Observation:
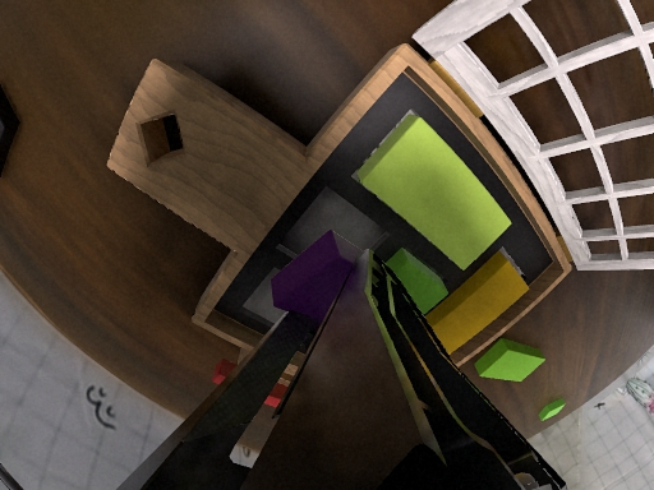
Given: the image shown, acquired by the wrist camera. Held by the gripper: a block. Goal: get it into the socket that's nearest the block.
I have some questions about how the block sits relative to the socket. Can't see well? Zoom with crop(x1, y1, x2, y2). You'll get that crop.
crop(200, 160, 410, 370)
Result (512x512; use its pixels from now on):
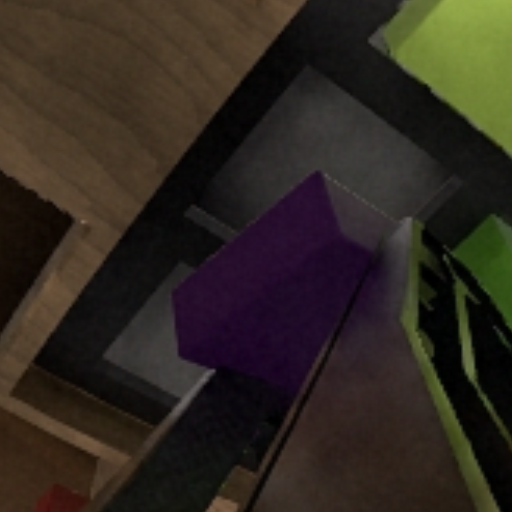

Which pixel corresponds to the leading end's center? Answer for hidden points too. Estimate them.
(310, 270)

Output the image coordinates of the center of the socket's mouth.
(323, 198)

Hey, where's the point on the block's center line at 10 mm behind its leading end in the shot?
(326, 330)

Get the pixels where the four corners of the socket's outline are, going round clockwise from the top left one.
(307, 62), (465, 181), (337, 309), (182, 215)

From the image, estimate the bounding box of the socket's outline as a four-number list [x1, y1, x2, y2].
[182, 62, 465, 309]

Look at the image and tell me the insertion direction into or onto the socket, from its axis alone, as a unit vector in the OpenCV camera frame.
[-0.04, -0.51, 0.86]

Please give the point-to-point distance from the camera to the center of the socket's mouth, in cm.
10.3 cm

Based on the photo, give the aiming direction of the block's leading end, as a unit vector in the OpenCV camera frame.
[-0.21, -0.71, 0.68]

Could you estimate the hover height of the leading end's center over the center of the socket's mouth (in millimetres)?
12.0

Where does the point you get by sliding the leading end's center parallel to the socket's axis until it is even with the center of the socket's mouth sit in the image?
(307, 223)

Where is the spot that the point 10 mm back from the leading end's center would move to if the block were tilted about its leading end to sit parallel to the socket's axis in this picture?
(313, 317)

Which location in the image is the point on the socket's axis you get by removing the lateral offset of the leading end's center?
(328, 243)

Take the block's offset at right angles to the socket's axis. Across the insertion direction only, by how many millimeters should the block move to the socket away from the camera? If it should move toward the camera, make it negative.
-4.1 mm

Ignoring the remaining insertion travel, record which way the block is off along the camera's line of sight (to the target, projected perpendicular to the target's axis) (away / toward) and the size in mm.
Away, 4.1 mm

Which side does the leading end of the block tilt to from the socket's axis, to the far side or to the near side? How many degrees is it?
16 degrees to the near side

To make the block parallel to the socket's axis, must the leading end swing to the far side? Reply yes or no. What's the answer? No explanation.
Yes

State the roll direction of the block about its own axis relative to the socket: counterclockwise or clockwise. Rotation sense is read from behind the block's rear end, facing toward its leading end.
Clockwise

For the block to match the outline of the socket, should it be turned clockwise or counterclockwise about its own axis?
Counterclockwise

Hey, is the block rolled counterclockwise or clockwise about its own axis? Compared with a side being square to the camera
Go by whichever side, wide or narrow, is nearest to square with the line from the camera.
Counterclockwise
